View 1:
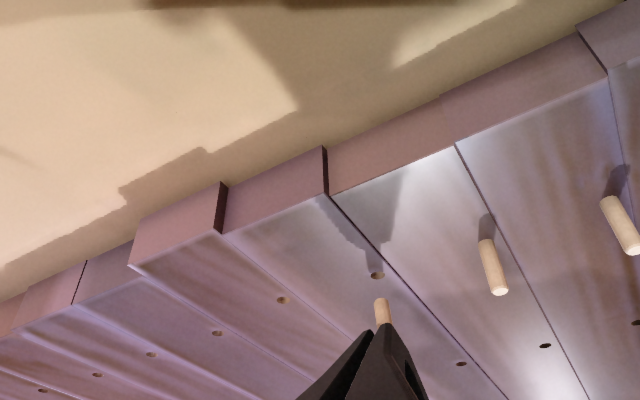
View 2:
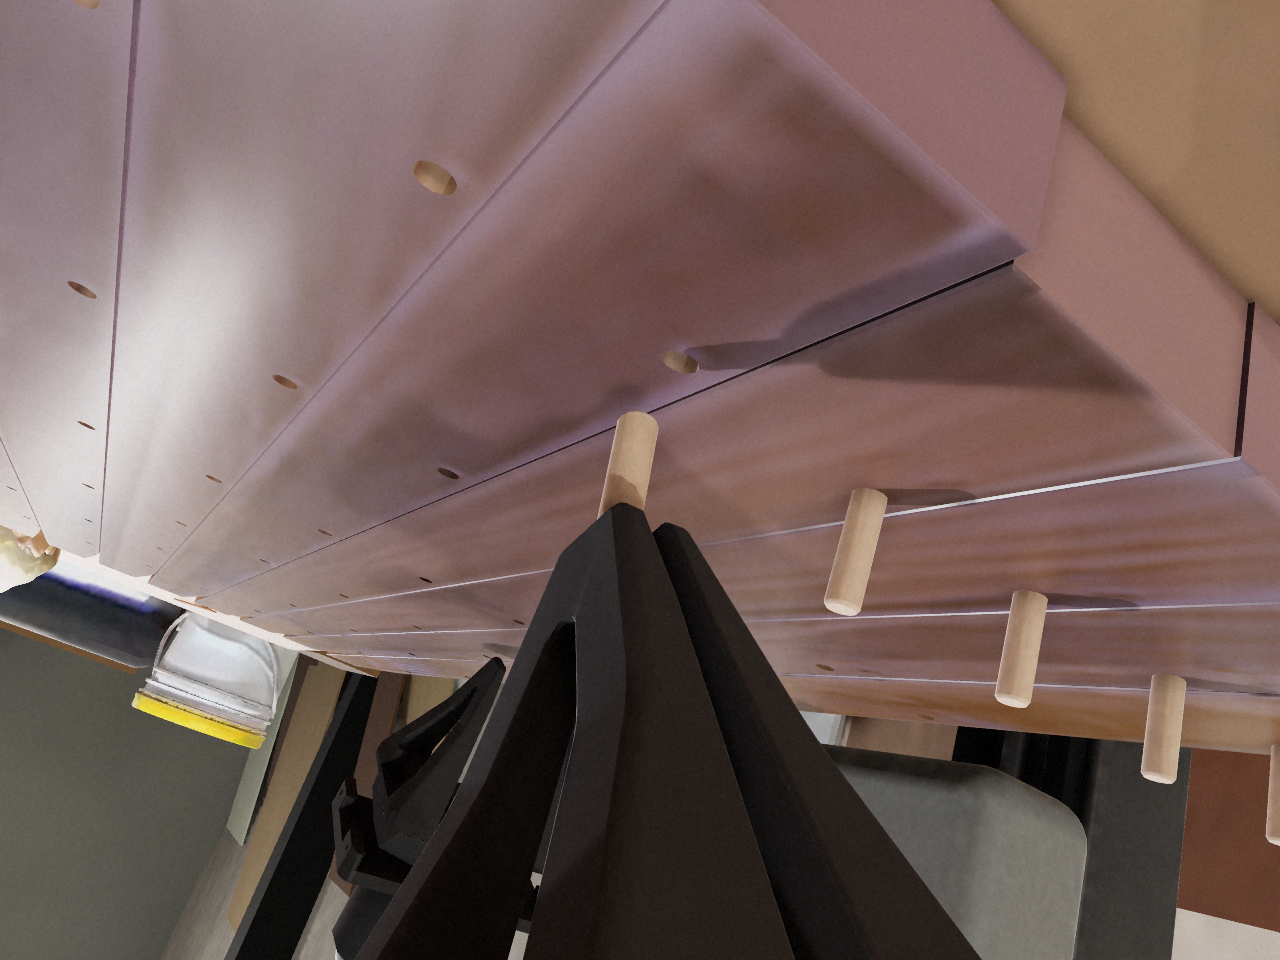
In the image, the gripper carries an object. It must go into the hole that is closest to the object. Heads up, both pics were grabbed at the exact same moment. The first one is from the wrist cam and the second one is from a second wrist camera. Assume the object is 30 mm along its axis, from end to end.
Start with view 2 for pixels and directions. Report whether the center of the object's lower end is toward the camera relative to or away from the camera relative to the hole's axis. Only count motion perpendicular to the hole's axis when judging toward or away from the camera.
away
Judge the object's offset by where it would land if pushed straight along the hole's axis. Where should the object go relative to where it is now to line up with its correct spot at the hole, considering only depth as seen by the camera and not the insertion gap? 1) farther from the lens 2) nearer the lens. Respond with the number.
2
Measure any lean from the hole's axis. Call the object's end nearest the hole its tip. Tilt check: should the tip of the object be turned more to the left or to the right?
right
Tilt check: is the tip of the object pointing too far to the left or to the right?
left
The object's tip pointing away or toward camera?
away
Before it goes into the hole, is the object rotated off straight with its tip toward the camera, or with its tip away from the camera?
It's rotated with its tip away from the camera.
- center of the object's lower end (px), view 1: (381, 301)
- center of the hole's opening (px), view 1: (377, 275)
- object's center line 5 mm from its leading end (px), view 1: (382, 312)
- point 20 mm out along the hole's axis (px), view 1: (383, 323)
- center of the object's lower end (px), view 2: (639, 419)
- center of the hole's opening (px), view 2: (680, 362)
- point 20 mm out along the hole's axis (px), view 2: (633, 490)
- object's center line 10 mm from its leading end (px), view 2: (626, 484)
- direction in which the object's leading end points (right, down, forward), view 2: [0.17, -0.89, 0.43]
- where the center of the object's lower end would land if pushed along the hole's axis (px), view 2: (659, 363)
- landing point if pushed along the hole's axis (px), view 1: (378, 280)
